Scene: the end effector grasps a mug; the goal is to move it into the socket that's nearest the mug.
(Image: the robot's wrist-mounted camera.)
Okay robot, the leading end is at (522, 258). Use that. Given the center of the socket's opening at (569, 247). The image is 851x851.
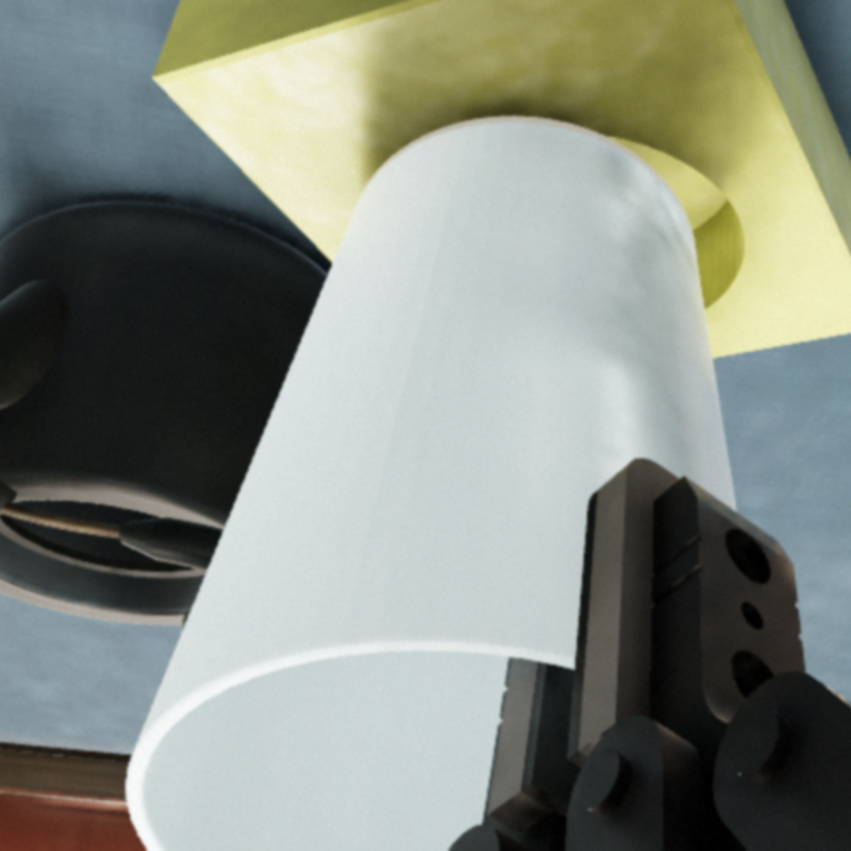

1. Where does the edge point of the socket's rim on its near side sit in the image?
(582, 132)

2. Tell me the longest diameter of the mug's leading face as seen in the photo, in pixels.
347 px

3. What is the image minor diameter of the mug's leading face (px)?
265 px

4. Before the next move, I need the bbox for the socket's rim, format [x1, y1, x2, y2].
[393, 131, 744, 342]

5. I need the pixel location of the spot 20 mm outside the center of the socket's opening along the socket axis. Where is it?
(562, 336)

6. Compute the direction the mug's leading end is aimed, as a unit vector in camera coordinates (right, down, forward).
[0.01, -0.60, 0.80]

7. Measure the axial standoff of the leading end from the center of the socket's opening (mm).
9.5 mm

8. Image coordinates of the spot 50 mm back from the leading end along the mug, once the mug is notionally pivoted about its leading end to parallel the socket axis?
(495, 516)

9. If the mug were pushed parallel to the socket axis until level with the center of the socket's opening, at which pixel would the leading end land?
(527, 217)

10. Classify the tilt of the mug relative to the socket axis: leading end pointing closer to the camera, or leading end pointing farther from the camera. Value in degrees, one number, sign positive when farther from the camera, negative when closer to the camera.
+14

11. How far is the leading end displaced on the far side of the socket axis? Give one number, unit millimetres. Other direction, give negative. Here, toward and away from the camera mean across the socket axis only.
-8.3

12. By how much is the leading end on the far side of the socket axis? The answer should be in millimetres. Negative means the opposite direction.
-8.3

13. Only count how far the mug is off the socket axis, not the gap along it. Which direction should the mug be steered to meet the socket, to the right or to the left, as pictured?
It should be steered to the right.

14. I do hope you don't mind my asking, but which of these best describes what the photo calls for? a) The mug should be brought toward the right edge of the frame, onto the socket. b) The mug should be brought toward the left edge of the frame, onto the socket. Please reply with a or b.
a
